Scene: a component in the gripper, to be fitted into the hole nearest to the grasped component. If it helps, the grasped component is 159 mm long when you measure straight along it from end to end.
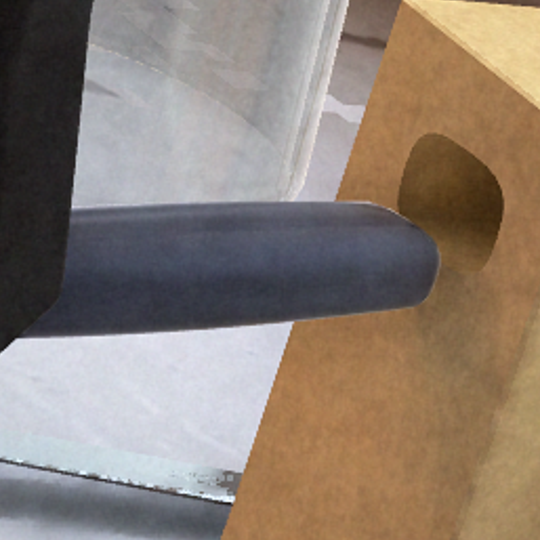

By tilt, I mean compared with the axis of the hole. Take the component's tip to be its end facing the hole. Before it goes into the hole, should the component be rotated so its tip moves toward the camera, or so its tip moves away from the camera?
It should be rotated so its tip moves toward the camera.
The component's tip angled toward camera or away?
away
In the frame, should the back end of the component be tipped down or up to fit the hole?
up
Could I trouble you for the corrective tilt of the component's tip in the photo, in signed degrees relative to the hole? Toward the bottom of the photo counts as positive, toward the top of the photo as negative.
+5°
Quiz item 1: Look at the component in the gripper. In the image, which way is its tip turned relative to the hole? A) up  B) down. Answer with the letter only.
A
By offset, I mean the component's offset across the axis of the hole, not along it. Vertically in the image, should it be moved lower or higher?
Higher
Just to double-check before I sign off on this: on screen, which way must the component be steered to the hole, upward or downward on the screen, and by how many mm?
Upward, 4.8 mm
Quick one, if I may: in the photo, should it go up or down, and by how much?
Up, 4.8 mm
